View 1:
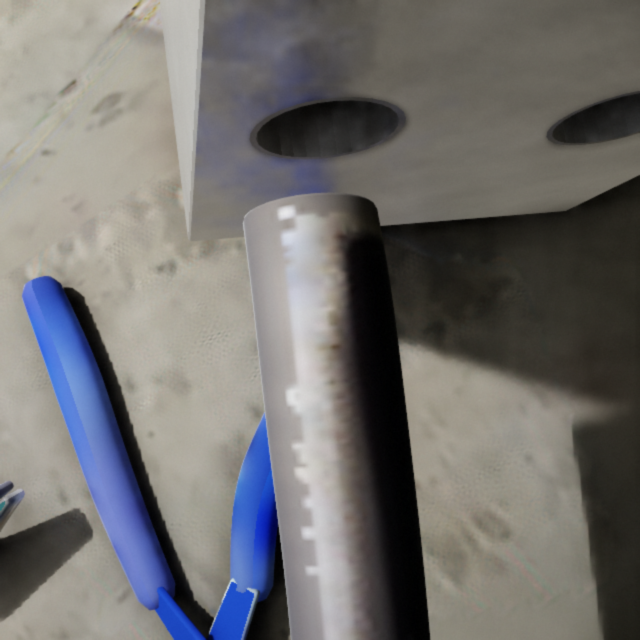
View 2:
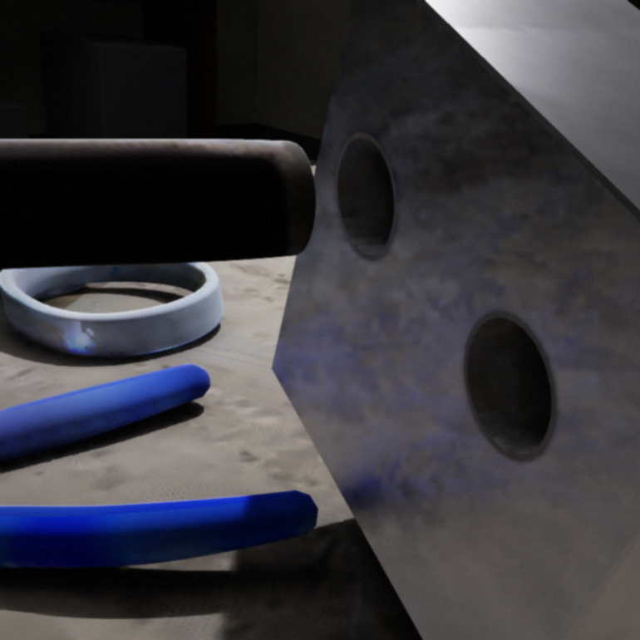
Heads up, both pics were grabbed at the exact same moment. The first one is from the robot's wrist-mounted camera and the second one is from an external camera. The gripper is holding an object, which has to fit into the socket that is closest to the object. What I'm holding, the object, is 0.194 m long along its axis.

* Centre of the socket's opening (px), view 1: (327, 132)
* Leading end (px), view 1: (309, 210)
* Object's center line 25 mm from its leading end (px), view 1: (332, 393)
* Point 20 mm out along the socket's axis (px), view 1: (348, 276)
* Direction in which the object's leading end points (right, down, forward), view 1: [-0.13, -0.99, 0.08]
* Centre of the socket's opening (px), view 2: (364, 197)
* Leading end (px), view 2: (296, 199)
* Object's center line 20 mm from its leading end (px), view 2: (167, 201)
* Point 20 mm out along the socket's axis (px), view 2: (245, 197)
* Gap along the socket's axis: 1.0 cm
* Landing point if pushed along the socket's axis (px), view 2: (352, 198)
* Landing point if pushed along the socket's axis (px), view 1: (299, 140)
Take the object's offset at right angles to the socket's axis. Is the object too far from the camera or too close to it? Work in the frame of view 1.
Too far from the camera, by 2 mm.
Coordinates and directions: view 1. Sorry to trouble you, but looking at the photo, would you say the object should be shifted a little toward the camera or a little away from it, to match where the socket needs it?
toward
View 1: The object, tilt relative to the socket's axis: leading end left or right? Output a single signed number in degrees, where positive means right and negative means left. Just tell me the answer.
+1
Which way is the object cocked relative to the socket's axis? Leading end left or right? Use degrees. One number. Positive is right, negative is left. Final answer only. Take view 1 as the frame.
+1
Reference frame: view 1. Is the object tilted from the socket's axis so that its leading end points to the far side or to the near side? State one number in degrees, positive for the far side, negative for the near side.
-1
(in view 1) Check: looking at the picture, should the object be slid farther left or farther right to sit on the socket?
Farther right
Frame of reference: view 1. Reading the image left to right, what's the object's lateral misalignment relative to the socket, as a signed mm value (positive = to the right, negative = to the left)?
-4 mm
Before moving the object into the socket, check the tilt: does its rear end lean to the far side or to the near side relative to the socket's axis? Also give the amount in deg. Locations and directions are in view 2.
Far side, 1 degree
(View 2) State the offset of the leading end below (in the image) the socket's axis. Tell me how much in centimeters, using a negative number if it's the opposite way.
0.0
